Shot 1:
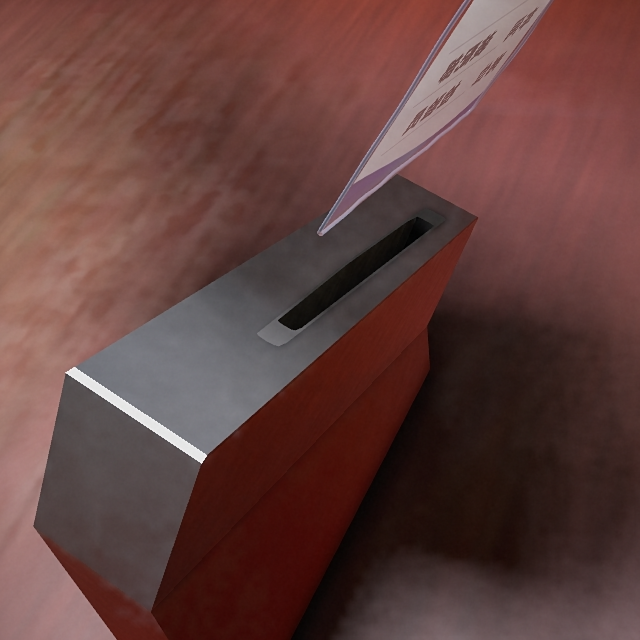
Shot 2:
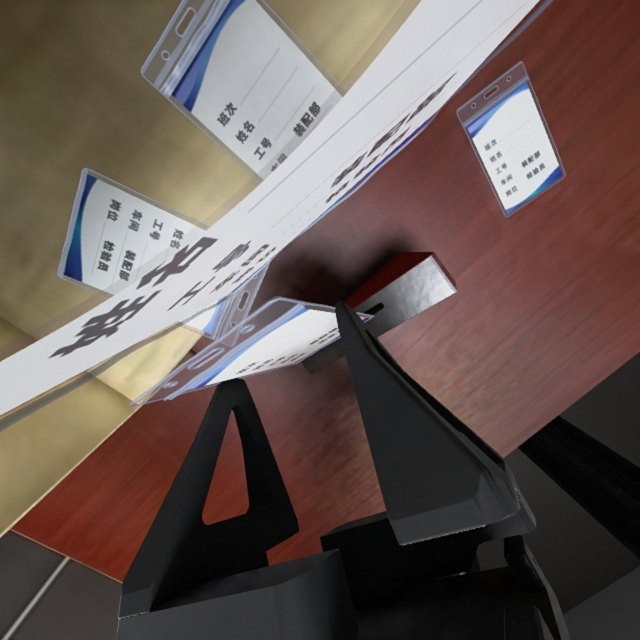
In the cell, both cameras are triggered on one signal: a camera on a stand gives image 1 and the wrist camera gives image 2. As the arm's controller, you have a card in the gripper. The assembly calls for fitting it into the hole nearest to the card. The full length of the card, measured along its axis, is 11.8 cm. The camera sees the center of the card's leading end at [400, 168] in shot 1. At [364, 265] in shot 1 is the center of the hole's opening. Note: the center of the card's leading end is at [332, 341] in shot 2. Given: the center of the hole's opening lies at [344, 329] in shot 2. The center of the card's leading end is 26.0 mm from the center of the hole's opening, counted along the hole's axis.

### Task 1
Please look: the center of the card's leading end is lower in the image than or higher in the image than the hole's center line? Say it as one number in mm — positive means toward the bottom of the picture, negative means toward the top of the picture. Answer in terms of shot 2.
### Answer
0.3
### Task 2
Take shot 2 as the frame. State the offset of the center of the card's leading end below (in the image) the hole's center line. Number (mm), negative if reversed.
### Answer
0.3
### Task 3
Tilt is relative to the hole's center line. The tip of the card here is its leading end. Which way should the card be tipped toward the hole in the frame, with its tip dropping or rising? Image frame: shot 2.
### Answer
rising
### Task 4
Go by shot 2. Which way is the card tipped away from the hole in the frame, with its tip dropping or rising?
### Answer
dropping
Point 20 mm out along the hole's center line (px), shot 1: [394, 192]
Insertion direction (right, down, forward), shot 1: [-0.31, 0.78, 0.54]
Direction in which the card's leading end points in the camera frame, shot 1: [-0.40, 0.55, 0.74]
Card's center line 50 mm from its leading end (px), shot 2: [299, 346]
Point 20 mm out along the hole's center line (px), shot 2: [335, 337]
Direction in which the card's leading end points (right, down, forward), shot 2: [0.41, 0.03, 0.91]
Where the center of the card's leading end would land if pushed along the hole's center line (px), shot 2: [345, 329]
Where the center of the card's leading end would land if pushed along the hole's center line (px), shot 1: [361, 264]
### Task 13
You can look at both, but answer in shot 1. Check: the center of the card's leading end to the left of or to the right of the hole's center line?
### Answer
Left
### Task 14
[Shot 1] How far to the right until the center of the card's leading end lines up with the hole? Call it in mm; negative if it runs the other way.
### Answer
0.7
